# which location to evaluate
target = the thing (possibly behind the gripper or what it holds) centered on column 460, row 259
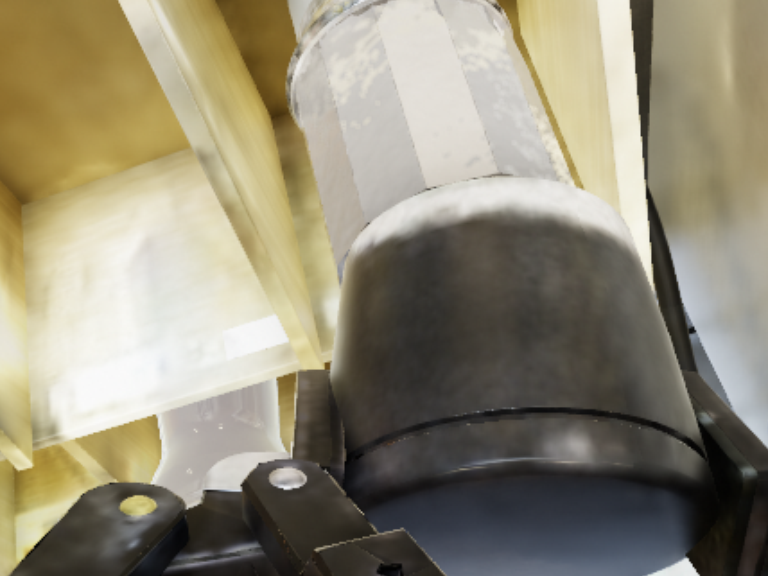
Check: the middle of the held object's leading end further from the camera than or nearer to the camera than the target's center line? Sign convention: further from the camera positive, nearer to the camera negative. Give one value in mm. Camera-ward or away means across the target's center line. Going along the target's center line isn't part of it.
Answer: -13.3
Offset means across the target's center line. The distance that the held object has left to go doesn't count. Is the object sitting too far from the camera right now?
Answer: No
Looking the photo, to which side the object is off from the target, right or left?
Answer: Right
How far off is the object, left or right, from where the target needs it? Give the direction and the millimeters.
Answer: 4.0 mm right
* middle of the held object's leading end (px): (486,267)
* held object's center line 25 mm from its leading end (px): (497,393)
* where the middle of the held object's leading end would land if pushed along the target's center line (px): (468,215)
